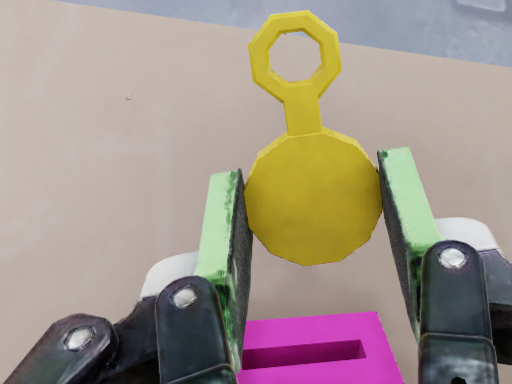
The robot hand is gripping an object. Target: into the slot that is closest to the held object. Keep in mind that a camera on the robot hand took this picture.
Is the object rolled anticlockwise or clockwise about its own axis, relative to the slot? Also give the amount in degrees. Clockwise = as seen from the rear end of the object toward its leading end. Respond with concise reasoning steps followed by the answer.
Across its leading end, its midline runs from [294, 262] to [348, 255]
Matched to the slot, that would run from [295, 265] to [347, 252]
So it's rolled about 10° clockwise
=> clockwise, 10°
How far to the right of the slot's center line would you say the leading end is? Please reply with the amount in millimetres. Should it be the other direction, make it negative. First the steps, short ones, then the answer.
Leading end at [321, 258], slot at [304, 354]
Gap along the axis ≈ 34.5 mm
Pushed straight in, it lands at [305, 352]
Its miss has a component of 1.5 px to the right
Scale that way ≈ 3.43 px/mm
Offset = 1.5 / 3.43 = 0.4 mm
=> 0.4
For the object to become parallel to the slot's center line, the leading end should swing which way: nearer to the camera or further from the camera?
further
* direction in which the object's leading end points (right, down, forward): [0.12, 0.98, 0.15]
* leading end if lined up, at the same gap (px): [319, 260]
